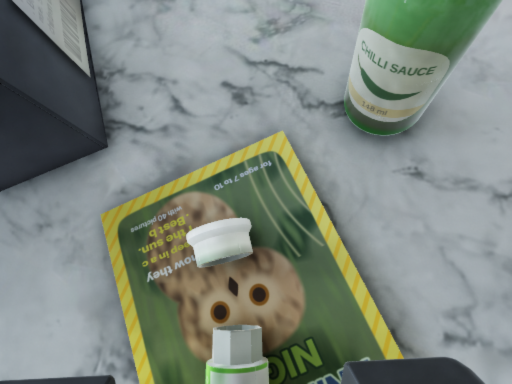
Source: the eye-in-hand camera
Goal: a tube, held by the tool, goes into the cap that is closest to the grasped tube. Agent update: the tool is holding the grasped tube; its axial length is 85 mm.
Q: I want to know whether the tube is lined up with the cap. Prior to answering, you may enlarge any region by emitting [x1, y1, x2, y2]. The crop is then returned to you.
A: [130, 174, 340, 384]
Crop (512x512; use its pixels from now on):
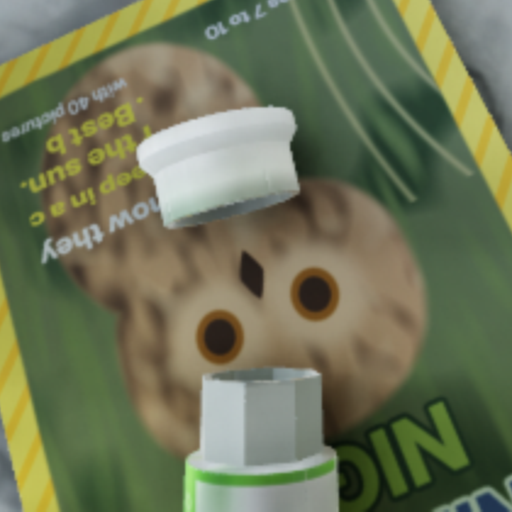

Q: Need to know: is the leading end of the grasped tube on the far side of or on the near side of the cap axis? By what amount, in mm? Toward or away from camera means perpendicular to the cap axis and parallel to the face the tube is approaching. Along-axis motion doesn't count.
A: Can't tell exactly from this view: somewhere between 12.0 mm to the near side and 9.0 mm to the far side. I'd look again from closer, or from another side.
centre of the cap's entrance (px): [233, 209]
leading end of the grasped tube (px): [260, 374]
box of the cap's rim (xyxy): [173, 193, 291, 226]
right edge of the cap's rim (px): [292, 194]
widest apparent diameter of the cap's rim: 122 px
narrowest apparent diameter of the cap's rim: 12 px
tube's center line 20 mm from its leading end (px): [261, 491]
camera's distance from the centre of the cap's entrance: 15.0 cm
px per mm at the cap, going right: 4.8
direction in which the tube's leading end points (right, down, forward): [-0.03, -0.94, 0.33]
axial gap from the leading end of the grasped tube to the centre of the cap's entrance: 32.0 mm
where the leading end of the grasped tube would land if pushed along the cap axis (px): [225, 212]
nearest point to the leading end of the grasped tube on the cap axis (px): [270, 372]
